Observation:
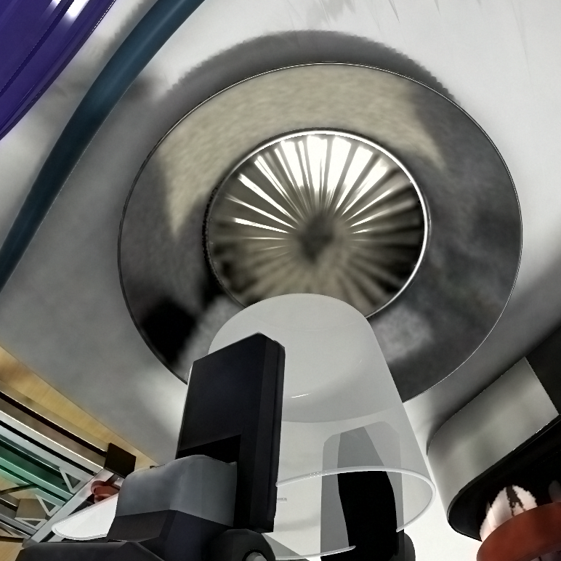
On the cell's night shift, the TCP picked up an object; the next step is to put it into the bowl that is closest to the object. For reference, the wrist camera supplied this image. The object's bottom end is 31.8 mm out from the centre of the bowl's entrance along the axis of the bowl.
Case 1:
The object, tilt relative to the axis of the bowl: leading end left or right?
left

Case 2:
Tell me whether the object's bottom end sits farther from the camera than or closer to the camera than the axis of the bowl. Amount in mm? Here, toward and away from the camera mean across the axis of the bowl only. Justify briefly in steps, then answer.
Leading end at (290, 351), bowl at (329, 278)
Gap along the axis ≈ 31.8 mm
Pushed straight in, it lands at (284, 288)
Its miss has a component of 2.8 px farther from the camera
Scale that way ≈ 2.7 px/mm
Offset = 2.8 / 2.7 = 1.0 mm
=> 1.0 mm farther

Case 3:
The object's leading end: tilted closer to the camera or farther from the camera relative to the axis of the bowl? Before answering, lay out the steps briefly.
If it were straight, the object would be seen about 39° from end-on
It's seen about 49° from end-on
Its tail end leans 49 - 39 = 10° farther from the camera, so its leading end points closer to the camera
=> closer
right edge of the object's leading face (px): (369, 334)
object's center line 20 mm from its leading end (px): (303, 413)
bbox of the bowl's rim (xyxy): [121, 66, 518, 419]
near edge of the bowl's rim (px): (292, 68)
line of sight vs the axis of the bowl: 31 deg
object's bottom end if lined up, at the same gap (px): (345, 338)
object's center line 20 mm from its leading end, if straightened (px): (296, 405)
